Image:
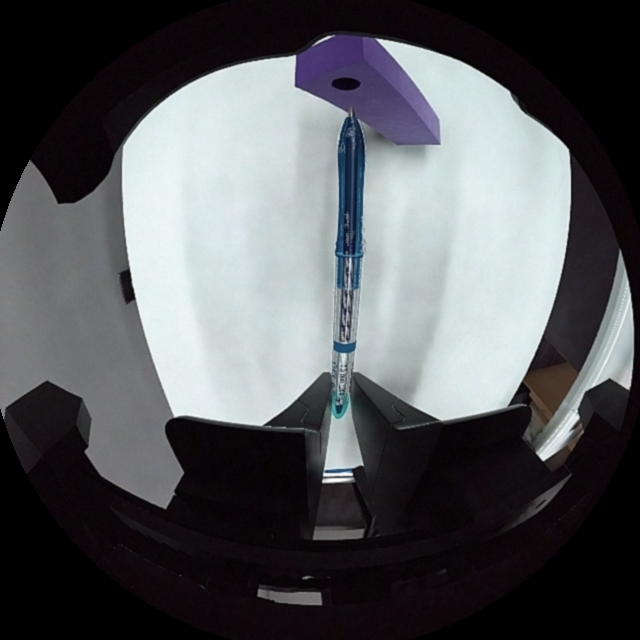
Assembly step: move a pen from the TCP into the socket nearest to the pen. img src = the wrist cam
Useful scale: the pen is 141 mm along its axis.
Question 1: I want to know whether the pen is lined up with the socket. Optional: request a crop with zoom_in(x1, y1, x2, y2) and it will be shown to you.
zoom_in(260, 30, 410, 180)
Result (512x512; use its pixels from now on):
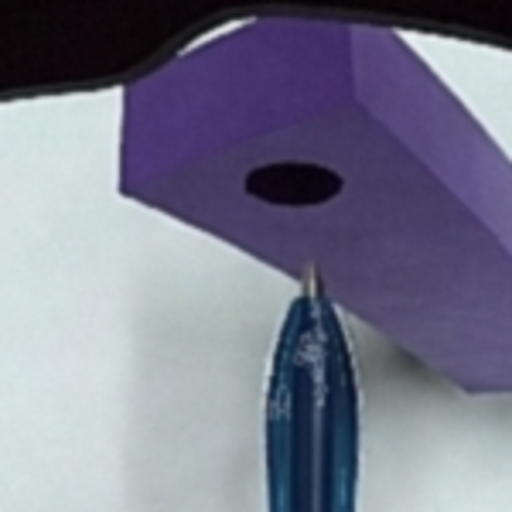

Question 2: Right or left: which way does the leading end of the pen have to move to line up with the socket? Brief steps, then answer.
Leading end at (311, 258), socket at (294, 185)
Gap along the axis ≈ 12.9 mm
Pushed straight in, it lands at (309, 166)
Its miss has a component of 15.3 px right
Scale that way ≈ 9.6 px/mm
Offset = 15.3 / 9.6 = 1.6 mm
=> Left

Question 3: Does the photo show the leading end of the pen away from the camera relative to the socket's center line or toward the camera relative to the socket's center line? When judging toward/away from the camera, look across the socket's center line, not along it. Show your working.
Leading end at (311, 258), socket at (294, 185)
Gap along the axis ≈ 12.9 mm
Pushed straight in, it lands at (309, 166)
Its miss has a component of 20.0 px toward the camera
Scale that way ≈ 4.46 px/mm
Offset = 20.0 / 4.46 = 4.5 mm
=> Toward

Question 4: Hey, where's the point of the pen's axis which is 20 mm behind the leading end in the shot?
(312, 429)

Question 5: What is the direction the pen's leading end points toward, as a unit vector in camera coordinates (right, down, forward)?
[0.00, -0.89, -0.45]

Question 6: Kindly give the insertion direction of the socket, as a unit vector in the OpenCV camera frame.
[0.01, -0.90, -0.44]

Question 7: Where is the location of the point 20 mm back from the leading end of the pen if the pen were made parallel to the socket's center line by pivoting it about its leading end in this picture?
(312, 428)
